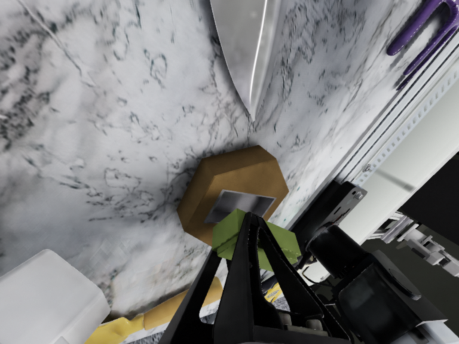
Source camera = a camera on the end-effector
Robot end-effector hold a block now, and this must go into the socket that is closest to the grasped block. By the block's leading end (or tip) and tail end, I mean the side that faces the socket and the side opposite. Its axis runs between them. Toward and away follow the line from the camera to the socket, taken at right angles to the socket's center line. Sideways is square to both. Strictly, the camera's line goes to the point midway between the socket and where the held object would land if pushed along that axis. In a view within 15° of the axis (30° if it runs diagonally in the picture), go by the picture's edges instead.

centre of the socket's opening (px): x=243, y=209
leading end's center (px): x=255, y=230
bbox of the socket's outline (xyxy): [206, 191, 274, 222]
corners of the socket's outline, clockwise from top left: x=224, y=191, x=274, y=198, x=257, y=222, x=206, y=222
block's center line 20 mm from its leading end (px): x=258, y=254
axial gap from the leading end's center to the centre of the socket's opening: 23.3 mm
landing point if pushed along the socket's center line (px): x=241, y=210
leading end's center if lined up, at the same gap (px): x=257, y=228

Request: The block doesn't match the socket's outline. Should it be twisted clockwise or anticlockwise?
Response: anticlockwise
